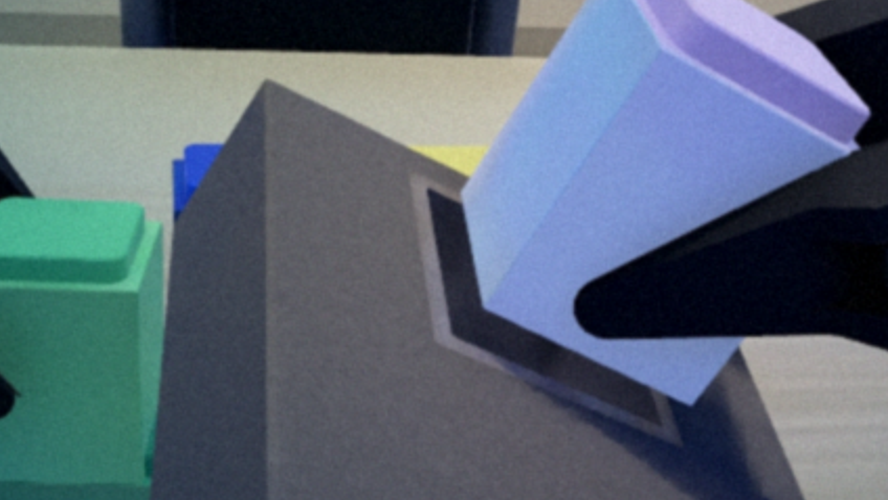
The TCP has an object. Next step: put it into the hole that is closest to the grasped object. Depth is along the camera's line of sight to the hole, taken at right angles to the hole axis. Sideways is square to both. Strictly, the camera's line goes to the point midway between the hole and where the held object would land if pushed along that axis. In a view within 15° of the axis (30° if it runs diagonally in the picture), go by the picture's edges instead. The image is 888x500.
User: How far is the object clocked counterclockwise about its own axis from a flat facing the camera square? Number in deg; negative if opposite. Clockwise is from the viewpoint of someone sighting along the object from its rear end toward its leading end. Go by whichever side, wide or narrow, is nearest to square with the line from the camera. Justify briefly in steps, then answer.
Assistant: Across its leading end, its midline runs from [470, 245] to [665, 341]
Square to the camera, that would run from [474, 226] to [667, 363]
So it's rolled about 25° counterclockwise
Answer: 25

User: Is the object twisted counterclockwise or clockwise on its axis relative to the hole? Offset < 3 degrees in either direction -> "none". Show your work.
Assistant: Across its leading end, its midline runs from [470, 245] to [665, 341]
Matched to the hole, that would run from [471, 251] to [663, 335]
So it's rolled about 5° clockwise
Answer: clockwise

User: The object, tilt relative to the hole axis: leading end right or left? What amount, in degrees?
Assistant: right, 4 degrees

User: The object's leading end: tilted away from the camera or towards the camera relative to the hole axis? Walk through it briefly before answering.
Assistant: Leading end at [570, 294]
30 mm back along its center line: [699, 114]
If it were straight, that would be at [709, 126]
The difference has a component of 4.4 px away from the camera
At about 2.23 px/mm, that's 4.4 / 2.23 = 2.0 mm
Its rear end leans asin(2.0 / 30) = 4° that way, so its leading end points towards the camera
Answer: towards
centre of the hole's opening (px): [540, 302]
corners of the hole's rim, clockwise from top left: [426, 186], [612, 276], [663, 427], [451, 336]
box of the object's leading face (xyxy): [459, 191, 692, 407]
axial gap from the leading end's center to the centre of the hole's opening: 3.6 mm
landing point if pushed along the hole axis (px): [555, 313]
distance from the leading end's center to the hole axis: 2.4 mm
